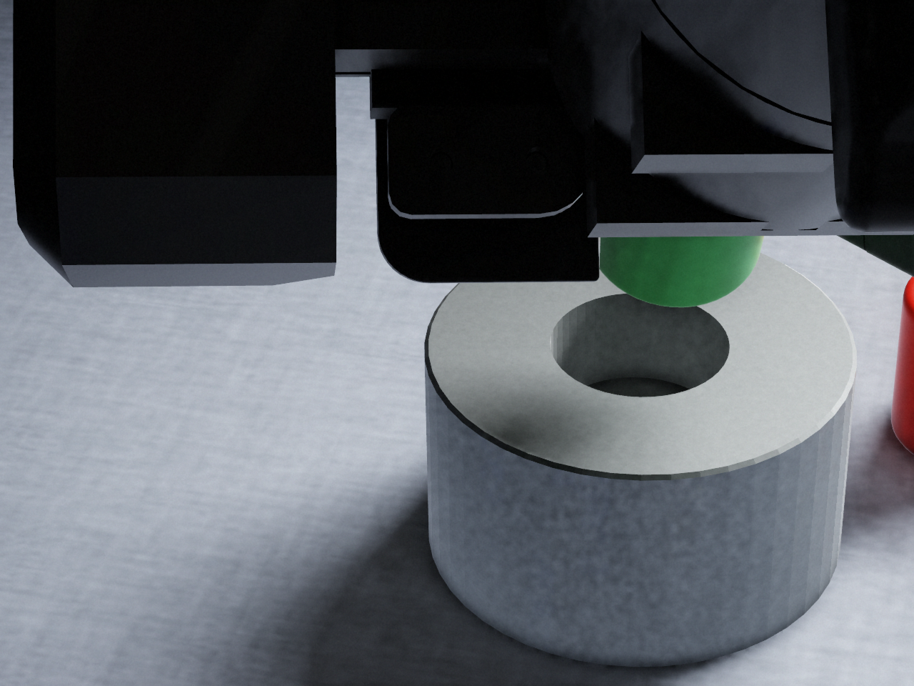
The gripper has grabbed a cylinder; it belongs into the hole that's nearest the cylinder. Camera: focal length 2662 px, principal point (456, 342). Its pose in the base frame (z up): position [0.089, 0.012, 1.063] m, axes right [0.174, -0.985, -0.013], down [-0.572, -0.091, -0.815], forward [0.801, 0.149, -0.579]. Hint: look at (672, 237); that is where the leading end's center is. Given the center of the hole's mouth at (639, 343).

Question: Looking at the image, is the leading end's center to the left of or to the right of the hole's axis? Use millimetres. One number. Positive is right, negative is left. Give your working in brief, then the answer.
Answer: Leading end at (672, 237), hole at (639, 343)
Gap along the axis ≈ 20.2 mm
Pushed straight in, it lands at (668, 339)
Its miss has a component of 28.8 px right
Scale that way ≈ 6.08 px/mm
Offset = 28.8 / 6.08 = 4.7 mm
So: 4.7
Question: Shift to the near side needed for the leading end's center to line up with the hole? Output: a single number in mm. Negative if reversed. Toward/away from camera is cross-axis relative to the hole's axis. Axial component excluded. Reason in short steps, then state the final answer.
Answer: Leading end at (672, 237), hole at (639, 343)
Gap along the axis ≈ 20.2 mm
Pushed straight in, it lands at (668, 339)
Its miss has a component of 4.9 px to the far side
Scale that way ≈ 3.51 px/mm
Offset = 4.9 / 3.51 = 1.4 mm
So: 1.4
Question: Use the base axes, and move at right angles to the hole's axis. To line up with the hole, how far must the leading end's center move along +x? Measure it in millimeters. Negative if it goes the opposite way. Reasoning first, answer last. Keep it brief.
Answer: Move right ≈ -4.7 mm, along [0.09, -1.00, 0.00]
Move to the far side ≈ -1.4 mm, along [1.00, 0.09, 0.00]
x: -4.7 × 0.09 + -1.4 × 1.0 = -1.8 mm
So: -1.8
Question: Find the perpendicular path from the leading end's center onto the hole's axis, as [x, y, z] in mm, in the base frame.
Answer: [-1.8, 4.6, 0.0]
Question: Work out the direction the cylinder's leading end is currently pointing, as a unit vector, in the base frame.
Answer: [0.36, 0.12, -0.92]
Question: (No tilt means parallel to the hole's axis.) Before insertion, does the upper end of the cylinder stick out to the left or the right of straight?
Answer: right
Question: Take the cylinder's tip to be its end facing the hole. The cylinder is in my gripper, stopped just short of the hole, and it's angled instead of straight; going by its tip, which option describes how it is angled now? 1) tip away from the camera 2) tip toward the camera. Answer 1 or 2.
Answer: 1
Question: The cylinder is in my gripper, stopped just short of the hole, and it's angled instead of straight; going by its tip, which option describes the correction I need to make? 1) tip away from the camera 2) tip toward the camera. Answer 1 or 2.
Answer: 2
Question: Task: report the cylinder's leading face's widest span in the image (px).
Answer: 177
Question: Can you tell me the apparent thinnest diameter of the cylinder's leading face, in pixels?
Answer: 144
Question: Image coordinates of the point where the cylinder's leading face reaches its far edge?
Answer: (678, 166)
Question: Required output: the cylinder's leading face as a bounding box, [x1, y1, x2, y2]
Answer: [584, 165, 760, 311]
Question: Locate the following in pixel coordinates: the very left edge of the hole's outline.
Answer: (550, 340)
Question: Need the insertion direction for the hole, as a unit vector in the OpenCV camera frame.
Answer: [0.01, 0.81, 0.58]
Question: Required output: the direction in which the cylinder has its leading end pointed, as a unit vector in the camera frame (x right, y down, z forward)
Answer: [-0.04, 0.54, 0.84]
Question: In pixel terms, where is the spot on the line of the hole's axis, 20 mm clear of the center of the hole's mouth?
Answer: (643, 242)
